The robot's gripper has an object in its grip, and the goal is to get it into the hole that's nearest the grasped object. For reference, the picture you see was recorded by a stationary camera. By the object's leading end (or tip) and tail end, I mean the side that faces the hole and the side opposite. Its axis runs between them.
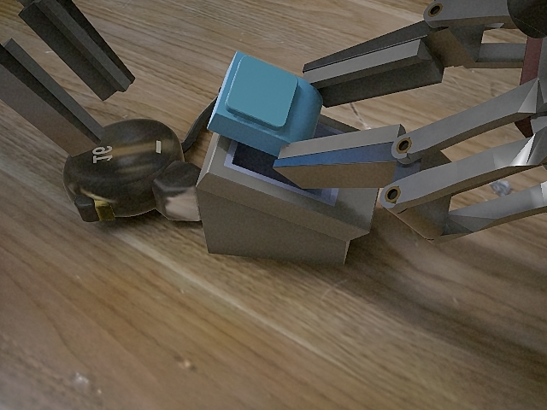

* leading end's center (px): [265, 118]
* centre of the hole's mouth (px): [290, 149]
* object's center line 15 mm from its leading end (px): [274, 105]
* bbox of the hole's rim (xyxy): [231, 99, 345, 200]
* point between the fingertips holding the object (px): [304, 125]
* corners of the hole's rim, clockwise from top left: [251, 99], [345, 137], [329, 200], [231, 163]
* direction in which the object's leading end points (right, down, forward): [-0.29, 0.24, 0.92]
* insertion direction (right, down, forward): [-0.31, 0.22, 0.93]
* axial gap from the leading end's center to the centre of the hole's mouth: 0.0057 m
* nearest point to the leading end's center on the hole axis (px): [294, 146]
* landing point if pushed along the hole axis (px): [261, 123]
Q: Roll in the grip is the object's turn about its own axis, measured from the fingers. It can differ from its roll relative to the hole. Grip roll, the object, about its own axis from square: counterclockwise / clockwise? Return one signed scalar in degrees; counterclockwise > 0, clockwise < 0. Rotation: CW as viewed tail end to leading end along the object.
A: 0
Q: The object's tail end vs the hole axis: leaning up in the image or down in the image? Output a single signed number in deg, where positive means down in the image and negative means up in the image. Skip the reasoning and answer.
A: -1
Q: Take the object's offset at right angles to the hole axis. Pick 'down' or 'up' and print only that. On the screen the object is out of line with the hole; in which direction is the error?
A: up
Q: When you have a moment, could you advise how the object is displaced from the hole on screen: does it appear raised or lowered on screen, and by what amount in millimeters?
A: Raised, 11.8 mm
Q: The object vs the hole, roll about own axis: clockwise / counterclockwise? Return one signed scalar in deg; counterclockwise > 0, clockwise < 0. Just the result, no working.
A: -1
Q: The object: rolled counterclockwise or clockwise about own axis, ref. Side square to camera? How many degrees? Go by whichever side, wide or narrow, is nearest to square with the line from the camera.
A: counterclockwise, 17°
